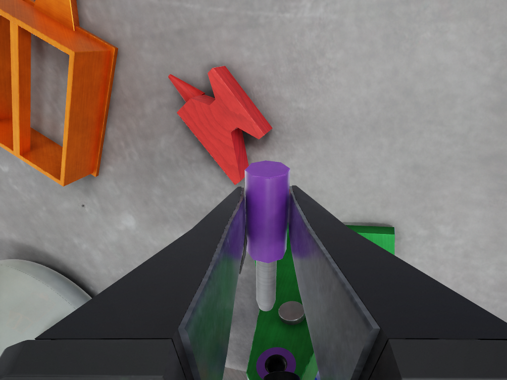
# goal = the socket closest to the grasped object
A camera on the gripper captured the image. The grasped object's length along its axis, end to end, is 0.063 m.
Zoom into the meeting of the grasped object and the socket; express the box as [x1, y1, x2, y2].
[190, 200, 370, 380]
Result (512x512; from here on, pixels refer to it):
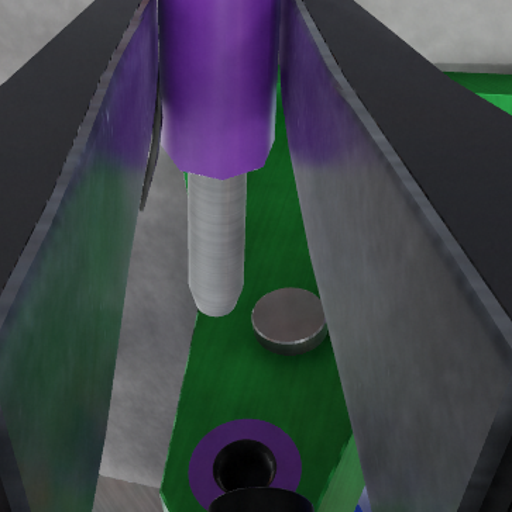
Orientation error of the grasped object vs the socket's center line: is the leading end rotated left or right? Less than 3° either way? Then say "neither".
left
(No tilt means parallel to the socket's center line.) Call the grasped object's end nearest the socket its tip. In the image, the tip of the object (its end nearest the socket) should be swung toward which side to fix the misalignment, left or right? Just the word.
right
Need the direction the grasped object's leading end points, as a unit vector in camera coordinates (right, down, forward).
[0.01, 0.89, 0.45]
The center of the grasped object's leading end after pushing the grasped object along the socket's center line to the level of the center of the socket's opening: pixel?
(245, 452)
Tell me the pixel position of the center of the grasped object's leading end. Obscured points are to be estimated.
(215, 302)
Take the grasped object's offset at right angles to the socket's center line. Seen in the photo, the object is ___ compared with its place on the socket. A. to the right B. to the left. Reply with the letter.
A
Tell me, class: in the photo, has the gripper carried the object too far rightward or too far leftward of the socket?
It has carried it too far rightward.
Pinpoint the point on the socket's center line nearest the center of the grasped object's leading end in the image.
(214, 315)
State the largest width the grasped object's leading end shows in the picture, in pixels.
45 px
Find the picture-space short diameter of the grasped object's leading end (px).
35 px
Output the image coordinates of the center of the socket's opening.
(244, 468)
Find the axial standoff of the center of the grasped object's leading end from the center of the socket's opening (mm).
31.1 mm
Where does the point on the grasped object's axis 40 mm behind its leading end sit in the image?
(218, 76)
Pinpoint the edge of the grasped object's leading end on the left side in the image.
(193, 304)
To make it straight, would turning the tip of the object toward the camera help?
Yes
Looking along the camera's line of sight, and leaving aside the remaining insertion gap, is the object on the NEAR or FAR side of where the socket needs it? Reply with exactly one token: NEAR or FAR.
FAR
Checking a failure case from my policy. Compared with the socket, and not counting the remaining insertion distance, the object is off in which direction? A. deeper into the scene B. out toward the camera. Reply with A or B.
A
